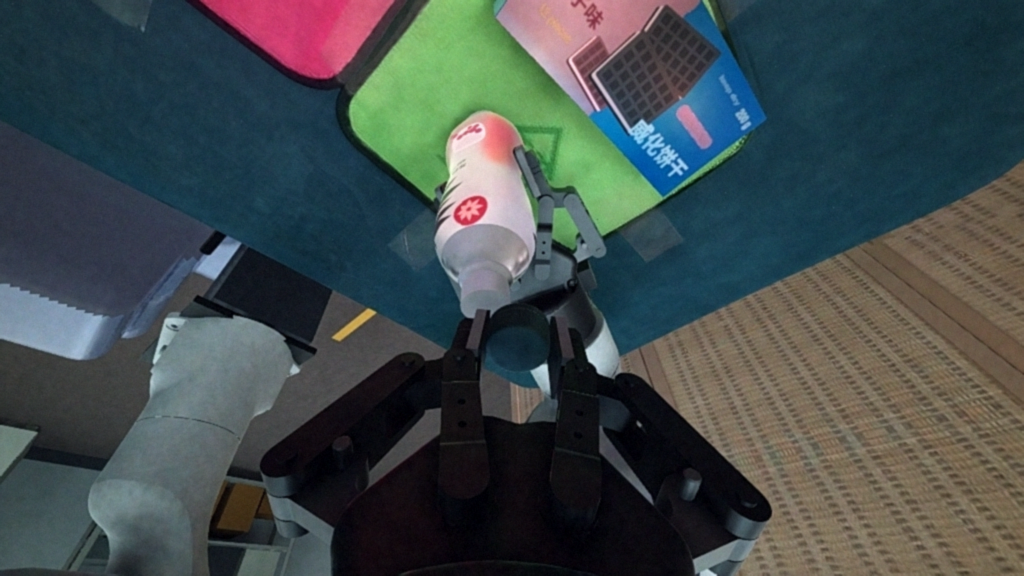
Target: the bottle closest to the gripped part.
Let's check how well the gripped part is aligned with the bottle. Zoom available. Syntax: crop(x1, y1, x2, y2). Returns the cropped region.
crop(450, 230, 620, 400)
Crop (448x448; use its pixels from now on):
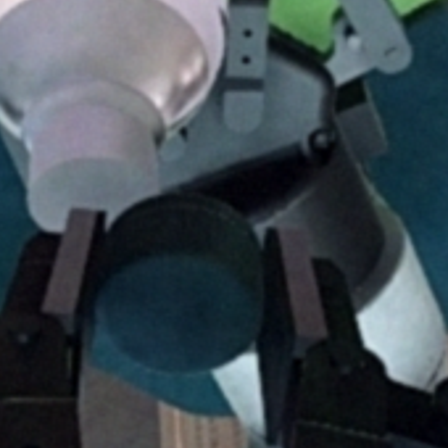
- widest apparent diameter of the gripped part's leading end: 162 px
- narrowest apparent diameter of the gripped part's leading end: 126 px
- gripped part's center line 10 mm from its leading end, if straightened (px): [184, 299]
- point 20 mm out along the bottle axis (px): [93, 282]
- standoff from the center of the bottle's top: 14 mm
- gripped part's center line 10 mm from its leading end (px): [180, 291]

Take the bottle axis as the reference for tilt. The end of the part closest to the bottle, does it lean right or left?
It leans right.

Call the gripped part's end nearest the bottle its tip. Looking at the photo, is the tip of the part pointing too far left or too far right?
It's pointing too far right.

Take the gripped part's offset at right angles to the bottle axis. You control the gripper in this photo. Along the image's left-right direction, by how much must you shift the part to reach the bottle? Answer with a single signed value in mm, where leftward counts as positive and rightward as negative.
+17 mm

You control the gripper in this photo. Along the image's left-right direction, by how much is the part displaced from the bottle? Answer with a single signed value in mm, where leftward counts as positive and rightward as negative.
-17 mm
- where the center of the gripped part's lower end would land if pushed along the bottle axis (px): [177, 202]

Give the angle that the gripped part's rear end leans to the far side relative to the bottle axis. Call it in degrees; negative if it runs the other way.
-14
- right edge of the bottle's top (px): [159, 200]
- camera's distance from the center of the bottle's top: 19.8 cm
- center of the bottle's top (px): [93, 203]
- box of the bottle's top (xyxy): [27, 157, 158, 244]
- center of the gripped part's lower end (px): [181, 257]
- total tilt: 15 degrees
